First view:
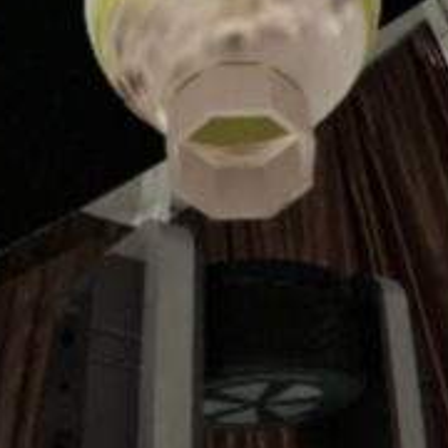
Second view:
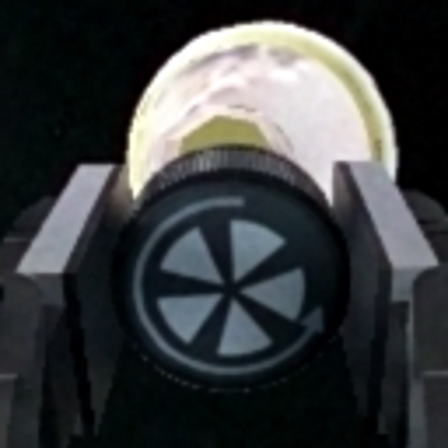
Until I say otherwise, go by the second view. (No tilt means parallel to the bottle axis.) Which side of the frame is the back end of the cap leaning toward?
Right

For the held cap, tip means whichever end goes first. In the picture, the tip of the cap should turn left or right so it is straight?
right

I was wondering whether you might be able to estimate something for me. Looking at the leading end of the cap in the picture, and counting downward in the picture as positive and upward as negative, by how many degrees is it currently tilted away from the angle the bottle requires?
-9°

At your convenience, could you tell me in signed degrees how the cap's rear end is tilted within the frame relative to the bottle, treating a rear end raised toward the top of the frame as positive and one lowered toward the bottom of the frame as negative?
-9°

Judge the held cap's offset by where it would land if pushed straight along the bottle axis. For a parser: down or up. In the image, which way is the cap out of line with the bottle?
down

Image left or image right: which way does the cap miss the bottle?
Image right

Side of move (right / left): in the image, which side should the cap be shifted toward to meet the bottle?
Left
